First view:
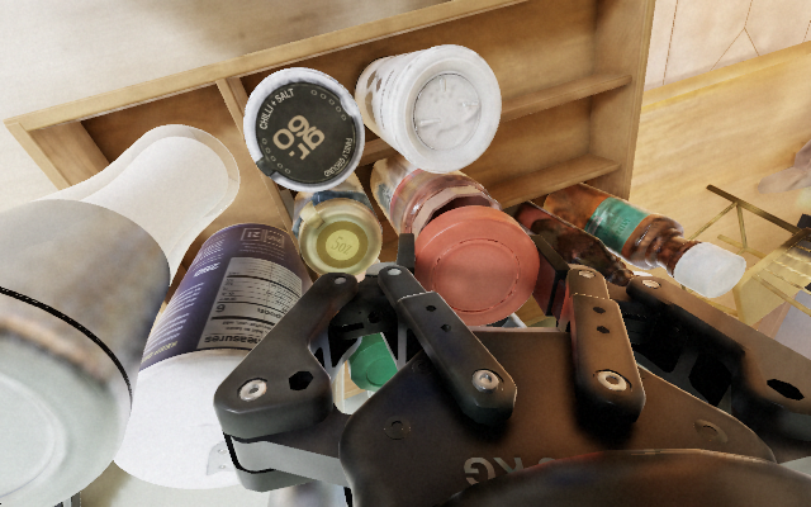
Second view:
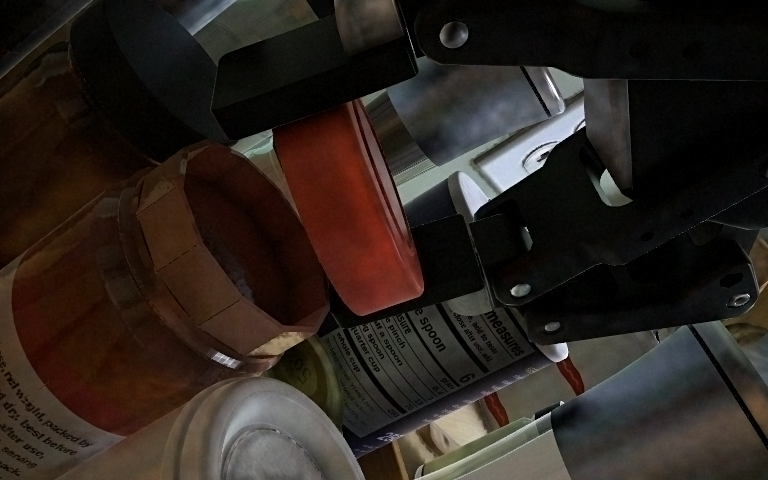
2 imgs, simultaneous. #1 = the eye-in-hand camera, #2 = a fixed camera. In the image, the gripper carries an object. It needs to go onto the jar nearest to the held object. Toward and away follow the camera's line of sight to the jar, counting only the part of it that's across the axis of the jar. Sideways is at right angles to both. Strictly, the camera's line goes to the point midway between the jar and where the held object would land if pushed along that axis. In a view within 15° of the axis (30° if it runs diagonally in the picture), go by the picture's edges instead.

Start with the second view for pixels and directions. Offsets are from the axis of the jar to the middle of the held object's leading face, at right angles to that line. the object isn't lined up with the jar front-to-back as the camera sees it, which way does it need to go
forward, toward the camera

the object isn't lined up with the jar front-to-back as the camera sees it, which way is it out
back, away from the camera

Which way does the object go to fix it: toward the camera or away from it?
Toward the camera, 5 mm.

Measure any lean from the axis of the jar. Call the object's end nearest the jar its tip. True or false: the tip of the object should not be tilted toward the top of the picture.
True

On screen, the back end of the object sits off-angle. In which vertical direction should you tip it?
Up

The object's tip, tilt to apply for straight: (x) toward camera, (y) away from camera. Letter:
y
